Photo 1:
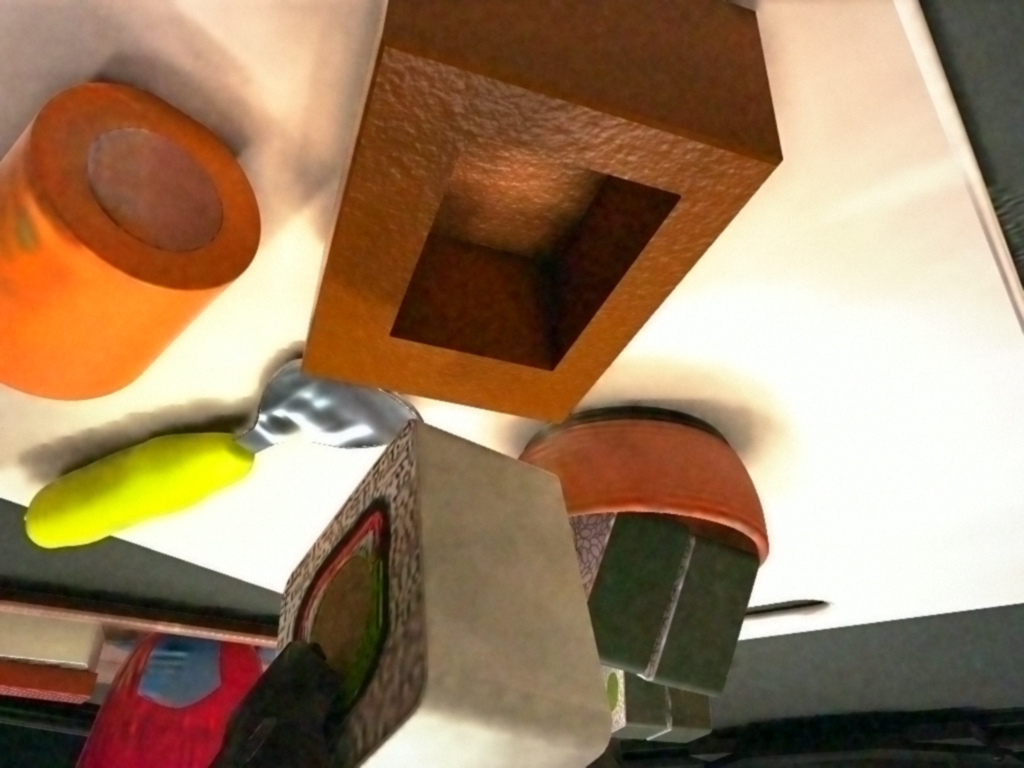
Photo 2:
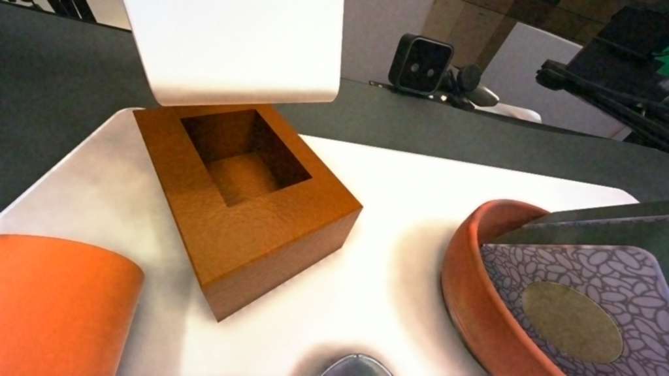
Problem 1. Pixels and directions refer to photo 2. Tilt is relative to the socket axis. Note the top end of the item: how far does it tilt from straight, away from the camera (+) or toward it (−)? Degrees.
20°
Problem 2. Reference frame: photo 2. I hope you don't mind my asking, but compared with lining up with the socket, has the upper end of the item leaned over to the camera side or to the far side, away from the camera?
Far side
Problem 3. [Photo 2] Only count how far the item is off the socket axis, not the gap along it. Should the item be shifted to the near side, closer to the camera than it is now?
No
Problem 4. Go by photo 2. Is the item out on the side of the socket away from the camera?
No
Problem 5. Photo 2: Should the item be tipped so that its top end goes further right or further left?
right
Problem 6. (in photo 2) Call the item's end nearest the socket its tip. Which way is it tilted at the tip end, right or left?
right
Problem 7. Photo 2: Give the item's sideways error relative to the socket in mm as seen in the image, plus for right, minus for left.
+0.8 mm
